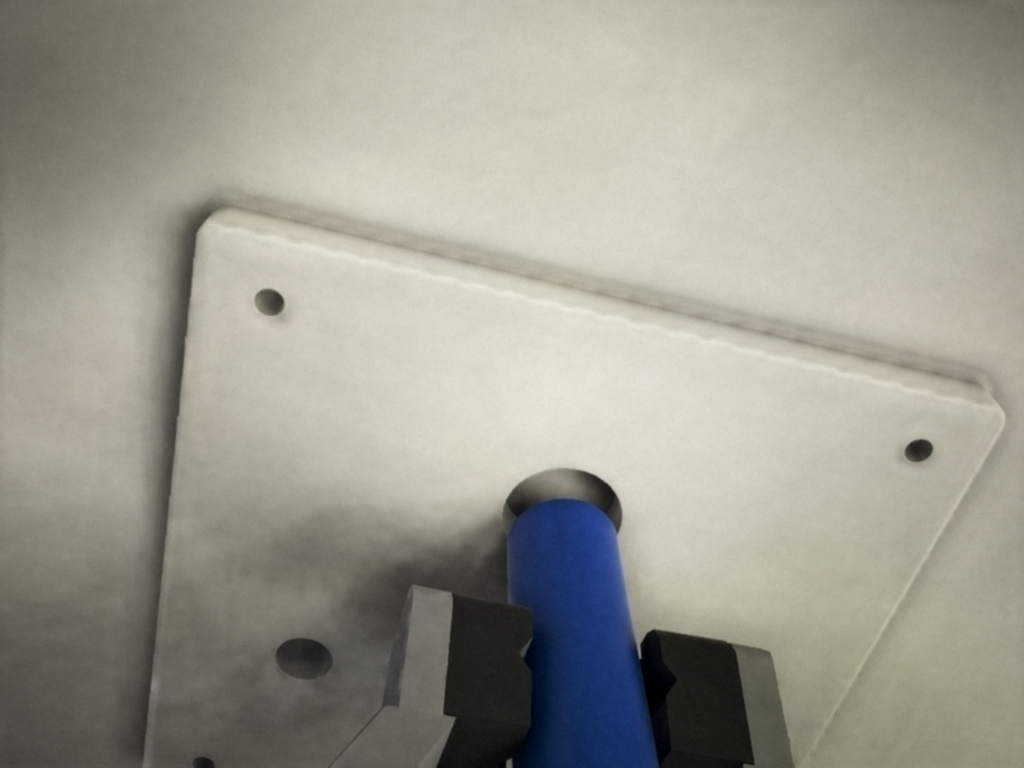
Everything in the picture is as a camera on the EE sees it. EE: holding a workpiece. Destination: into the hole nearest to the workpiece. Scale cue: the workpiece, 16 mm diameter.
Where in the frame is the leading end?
(561, 541)
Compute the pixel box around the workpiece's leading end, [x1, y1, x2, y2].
[507, 496, 616, 583]
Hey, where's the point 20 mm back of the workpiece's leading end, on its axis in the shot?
(571, 639)
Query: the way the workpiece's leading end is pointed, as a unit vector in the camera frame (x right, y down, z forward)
[-0.02, -0.49, 0.87]
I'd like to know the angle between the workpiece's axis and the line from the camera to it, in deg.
39
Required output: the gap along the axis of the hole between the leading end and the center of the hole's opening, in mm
1.6
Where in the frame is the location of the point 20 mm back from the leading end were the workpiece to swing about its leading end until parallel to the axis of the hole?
(567, 640)
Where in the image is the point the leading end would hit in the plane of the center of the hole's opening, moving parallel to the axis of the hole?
(561, 534)
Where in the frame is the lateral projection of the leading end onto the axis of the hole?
(562, 524)
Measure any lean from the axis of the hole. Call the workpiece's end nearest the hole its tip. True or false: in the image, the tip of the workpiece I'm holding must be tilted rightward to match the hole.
True
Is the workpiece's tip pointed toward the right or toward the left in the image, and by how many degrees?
Toward the left, 2°
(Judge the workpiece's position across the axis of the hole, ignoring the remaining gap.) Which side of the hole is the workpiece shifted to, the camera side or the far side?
The far side, 3.0 mm.
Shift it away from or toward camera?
Toward
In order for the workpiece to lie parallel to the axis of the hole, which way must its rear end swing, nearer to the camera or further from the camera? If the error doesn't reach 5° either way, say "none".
none
